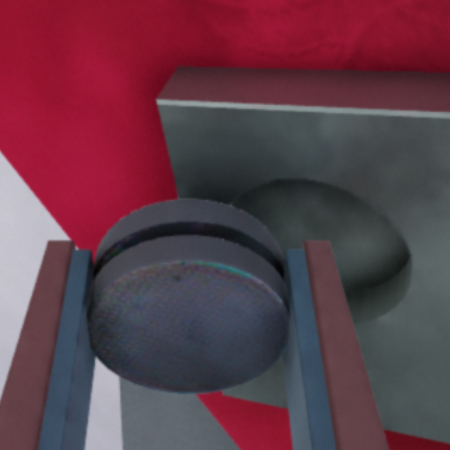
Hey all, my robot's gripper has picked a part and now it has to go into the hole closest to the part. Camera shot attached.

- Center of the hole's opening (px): (311, 254)
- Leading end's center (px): (189, 267)
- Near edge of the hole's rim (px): (339, 187)
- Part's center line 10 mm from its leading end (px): (188, 317)
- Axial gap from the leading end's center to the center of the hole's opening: 9.5 mm
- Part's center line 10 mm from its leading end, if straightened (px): (168, 313)
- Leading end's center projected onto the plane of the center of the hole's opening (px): (205, 228)
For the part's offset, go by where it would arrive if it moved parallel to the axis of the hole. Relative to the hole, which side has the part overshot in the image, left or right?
Left
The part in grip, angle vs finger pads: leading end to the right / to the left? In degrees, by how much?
0°
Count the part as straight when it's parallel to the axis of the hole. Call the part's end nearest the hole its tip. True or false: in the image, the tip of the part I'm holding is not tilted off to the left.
False
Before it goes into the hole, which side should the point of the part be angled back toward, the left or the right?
It should be angled back toward the right.
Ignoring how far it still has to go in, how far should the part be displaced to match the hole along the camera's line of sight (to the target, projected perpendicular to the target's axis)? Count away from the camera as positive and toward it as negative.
-3.9 mm
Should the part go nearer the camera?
Yes
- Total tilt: 19°
